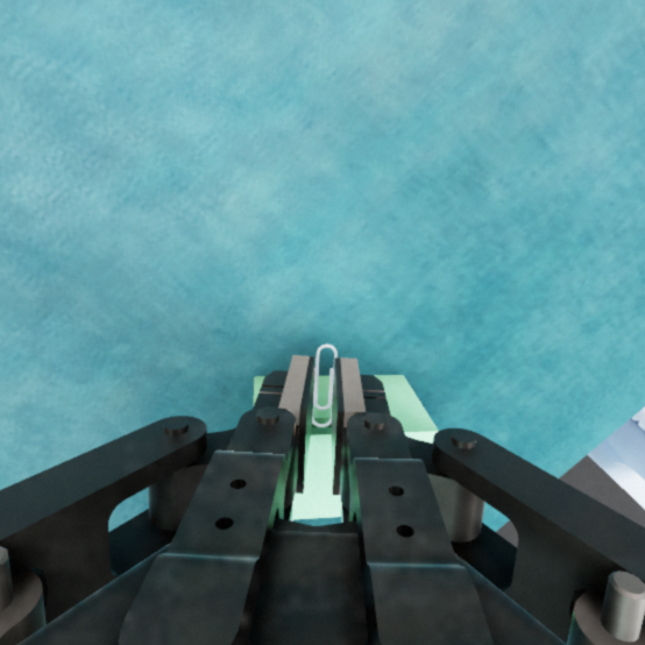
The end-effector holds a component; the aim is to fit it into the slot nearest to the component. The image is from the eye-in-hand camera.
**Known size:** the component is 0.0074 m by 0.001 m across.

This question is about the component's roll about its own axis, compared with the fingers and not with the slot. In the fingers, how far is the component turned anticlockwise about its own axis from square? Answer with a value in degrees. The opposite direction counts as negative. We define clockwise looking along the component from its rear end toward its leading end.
1.1
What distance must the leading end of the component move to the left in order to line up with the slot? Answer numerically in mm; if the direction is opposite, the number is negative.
0
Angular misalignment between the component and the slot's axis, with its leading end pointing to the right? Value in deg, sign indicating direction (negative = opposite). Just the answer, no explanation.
0.6
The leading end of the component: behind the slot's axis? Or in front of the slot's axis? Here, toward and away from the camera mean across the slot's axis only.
in front
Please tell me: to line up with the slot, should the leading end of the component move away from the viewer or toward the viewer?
away
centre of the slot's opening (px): (322, 422)
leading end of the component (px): (321, 427)
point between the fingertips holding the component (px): (323, 397)
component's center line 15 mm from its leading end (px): (323, 383)
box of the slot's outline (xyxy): [303, 417, 343, 428]
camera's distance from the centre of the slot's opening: 17.0 cm
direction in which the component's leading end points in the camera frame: [-0.06, 0.96, 0.27]
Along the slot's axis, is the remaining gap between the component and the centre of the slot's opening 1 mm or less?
yes
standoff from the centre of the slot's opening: 1 mm
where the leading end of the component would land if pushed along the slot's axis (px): (321, 428)
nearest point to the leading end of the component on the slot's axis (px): (322, 420)
